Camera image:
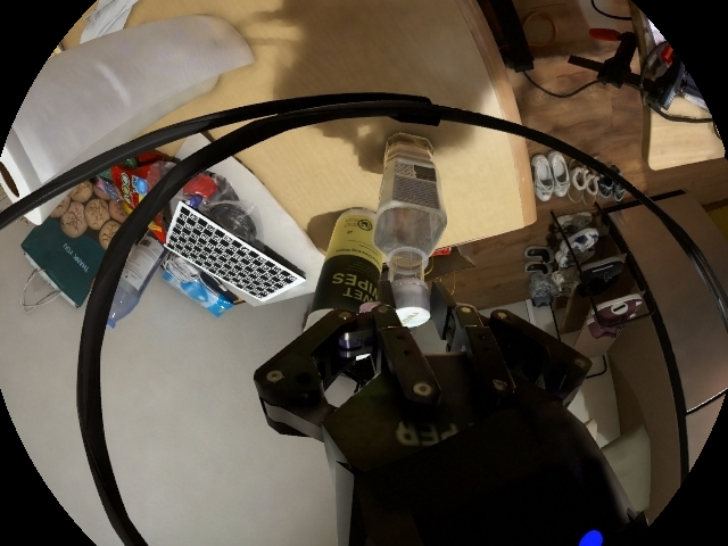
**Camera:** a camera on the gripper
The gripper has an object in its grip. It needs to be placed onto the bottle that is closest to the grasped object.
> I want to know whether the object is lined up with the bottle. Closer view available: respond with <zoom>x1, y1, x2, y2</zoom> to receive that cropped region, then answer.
<zoom>360, 260, 480, 380</zoom>
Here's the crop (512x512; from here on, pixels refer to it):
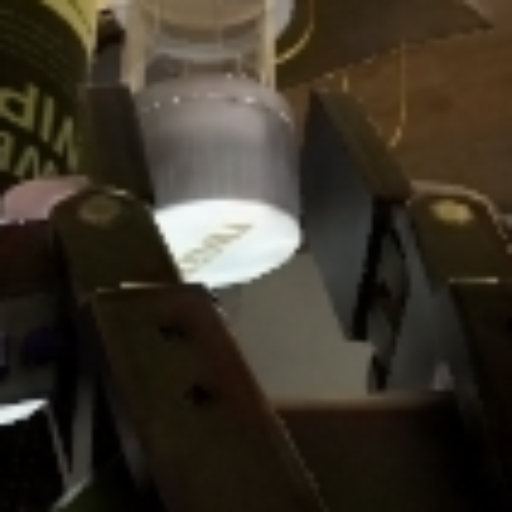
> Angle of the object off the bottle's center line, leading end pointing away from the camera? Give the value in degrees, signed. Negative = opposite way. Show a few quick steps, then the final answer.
If it were straight, the object would be seen about 54° from end-on
It's seen about 57° from end-on
Its tail end leans 57 - 54 = 3° farther from the camera, so its leading end points closer to the camera
Final answer: -3
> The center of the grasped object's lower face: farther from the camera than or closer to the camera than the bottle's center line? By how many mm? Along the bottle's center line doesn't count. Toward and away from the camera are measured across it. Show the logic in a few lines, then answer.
Leading end at (197, 131), bottle at (198, 94)
Gap along the axis ≈ 7.7 mm
Pushed straight on, it lands at (198, 93)
Its miss has a component of 1.2 px closer to the camera
Scale that way ≈ 3.63 px/mm
Offset = 1.2 / 3.63 = 0.3 mm
Final answer: closer, 0.3 mm
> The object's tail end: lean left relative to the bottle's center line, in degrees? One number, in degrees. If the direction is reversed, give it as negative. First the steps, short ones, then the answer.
Leading end at (197, 131)
20 mm back along its center line: (208, 239)
If it were straight, that would be at (191, 236)
The difference has a component of 17.7 px right
At about 6.42 px/mm, that's 17.7 / 6.42 = 2.8 mm
Its tail end leans asin(2.8 / 20) = 8° that way, so its leading end points left
Final answer: -8
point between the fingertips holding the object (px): (212, 147)
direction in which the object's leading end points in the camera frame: [0.00, -0.79, 0.61]
